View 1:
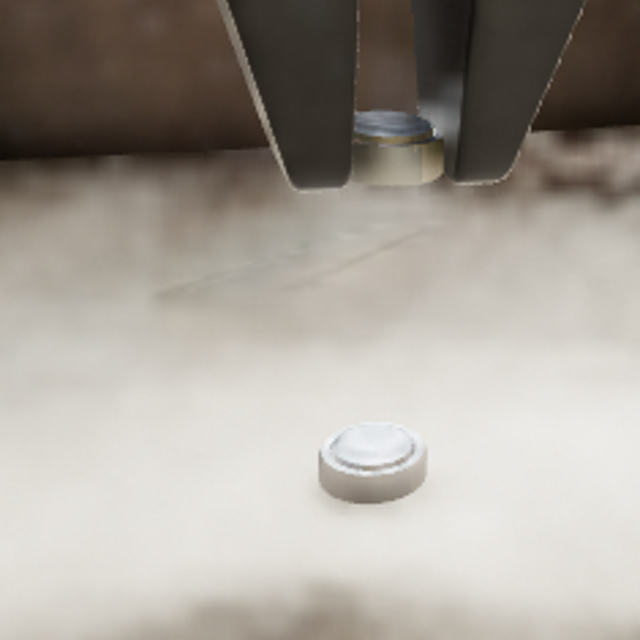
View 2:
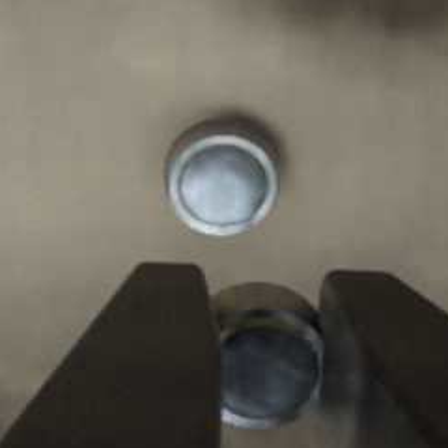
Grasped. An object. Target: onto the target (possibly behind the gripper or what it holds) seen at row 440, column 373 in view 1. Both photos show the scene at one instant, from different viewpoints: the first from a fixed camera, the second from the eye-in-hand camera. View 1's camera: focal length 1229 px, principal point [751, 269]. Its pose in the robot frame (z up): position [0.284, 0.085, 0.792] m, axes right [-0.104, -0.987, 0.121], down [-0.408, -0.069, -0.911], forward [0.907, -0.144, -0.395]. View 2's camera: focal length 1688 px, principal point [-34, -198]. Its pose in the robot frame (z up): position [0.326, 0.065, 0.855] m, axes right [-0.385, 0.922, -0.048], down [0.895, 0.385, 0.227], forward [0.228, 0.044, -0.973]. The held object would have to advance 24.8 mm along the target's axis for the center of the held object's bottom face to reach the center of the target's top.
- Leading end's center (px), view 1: [386, 167]
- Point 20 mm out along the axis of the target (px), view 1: [373, 218]
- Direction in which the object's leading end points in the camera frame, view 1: [-0.13, 0.92, 0.38]
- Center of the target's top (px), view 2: [223, 189]
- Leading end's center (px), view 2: [256, 342]
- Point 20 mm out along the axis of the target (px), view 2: [254, 327]
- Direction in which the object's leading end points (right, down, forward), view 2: [0.06, -0.24, 0.97]
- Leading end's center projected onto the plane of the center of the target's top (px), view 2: [217, 167]
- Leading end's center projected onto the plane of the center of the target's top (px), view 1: [385, 450]
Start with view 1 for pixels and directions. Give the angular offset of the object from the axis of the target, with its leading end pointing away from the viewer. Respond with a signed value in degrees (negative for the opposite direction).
-1
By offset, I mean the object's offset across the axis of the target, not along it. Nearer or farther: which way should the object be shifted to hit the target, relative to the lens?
Farther
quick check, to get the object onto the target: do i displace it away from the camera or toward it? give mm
away from the camera, 1.6 mm
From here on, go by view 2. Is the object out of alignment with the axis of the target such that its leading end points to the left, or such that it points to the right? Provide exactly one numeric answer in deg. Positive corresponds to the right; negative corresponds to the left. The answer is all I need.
1
